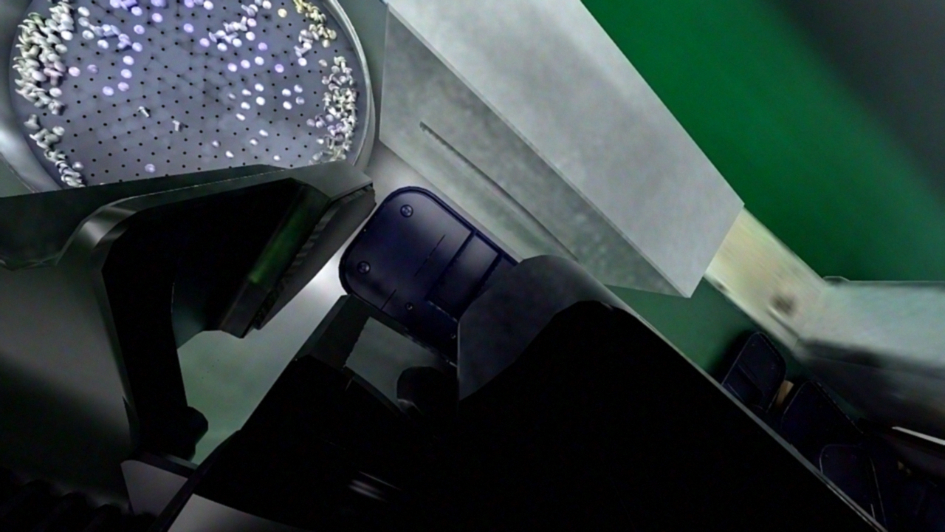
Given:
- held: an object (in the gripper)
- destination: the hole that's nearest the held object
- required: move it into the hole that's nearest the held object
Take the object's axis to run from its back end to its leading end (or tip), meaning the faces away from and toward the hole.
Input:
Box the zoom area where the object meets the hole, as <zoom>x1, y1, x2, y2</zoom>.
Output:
<zoom>280, 40, 600, 360</zoom>
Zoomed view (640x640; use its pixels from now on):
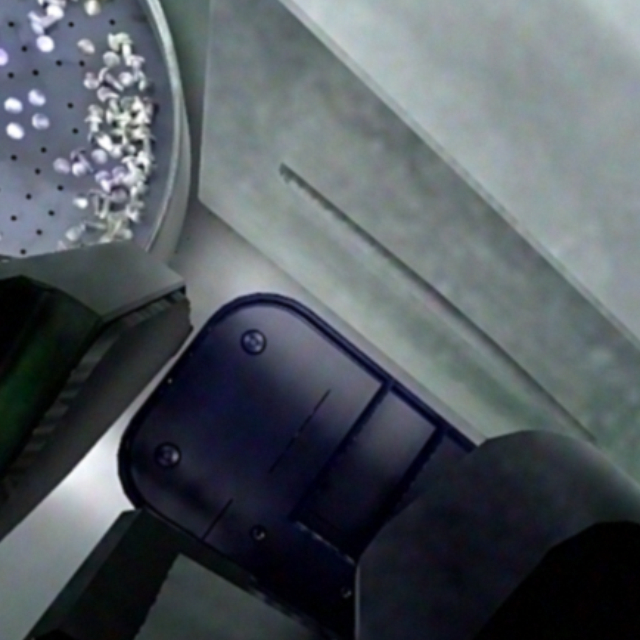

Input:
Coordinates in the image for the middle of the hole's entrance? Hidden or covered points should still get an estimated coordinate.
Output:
(457, 321)

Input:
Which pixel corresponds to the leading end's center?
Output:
(418, 398)

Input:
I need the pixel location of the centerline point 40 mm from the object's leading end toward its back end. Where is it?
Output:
(280, 598)

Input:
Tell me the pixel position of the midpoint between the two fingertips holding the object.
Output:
(360, 475)

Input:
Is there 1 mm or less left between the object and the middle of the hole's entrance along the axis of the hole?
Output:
No

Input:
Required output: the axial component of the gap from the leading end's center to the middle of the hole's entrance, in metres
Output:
0.013 m

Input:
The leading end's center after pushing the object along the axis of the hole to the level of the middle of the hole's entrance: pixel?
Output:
(459, 340)

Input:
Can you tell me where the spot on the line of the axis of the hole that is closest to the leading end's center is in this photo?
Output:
(413, 383)

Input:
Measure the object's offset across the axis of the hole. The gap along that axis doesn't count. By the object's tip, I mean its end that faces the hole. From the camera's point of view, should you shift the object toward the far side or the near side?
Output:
The near side

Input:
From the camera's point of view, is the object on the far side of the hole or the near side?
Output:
The far side

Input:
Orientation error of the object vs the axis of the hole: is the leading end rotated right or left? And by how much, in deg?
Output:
Left, 0.3°

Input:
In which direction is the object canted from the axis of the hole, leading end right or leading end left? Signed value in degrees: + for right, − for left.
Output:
-0.3
